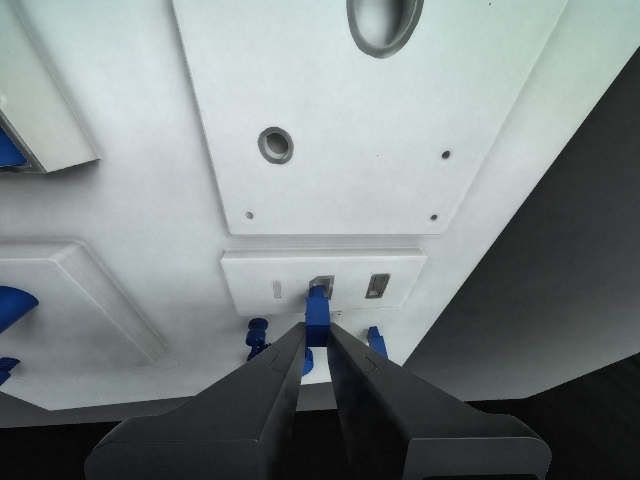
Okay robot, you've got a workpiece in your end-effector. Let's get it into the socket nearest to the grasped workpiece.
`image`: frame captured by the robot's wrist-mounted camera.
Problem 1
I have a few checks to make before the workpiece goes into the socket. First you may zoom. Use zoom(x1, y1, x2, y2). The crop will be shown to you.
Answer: zoom(260, 250, 360, 350)
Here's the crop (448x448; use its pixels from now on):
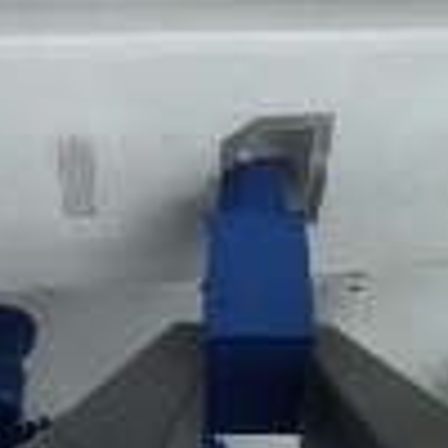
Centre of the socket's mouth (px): (273, 174)
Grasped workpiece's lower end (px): (249, 203)
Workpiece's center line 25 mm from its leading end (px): (254, 374)
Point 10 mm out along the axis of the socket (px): (281, 235)
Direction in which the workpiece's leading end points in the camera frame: [-0.04, -0.55, 0.83]
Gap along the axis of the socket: 1.5 mm
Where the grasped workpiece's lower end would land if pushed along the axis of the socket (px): (249, 194)

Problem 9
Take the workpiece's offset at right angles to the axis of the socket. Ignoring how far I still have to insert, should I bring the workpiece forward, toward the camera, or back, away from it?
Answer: I should bring it forward.

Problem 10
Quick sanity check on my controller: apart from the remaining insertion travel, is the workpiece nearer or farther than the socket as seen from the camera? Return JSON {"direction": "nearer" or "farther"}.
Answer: {"direction": "farther"}

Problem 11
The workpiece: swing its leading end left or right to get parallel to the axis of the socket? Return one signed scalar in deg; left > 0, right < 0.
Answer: +4

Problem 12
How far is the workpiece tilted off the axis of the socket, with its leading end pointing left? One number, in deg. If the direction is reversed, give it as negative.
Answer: -4

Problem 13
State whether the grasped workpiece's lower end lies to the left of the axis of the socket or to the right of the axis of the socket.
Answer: Left

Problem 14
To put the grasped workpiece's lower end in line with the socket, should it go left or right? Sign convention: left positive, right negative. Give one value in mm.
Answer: -3.8

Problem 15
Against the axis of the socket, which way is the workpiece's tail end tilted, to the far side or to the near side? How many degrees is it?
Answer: Near side, 2 deg

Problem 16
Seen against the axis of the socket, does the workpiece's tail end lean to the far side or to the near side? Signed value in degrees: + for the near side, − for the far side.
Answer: +2
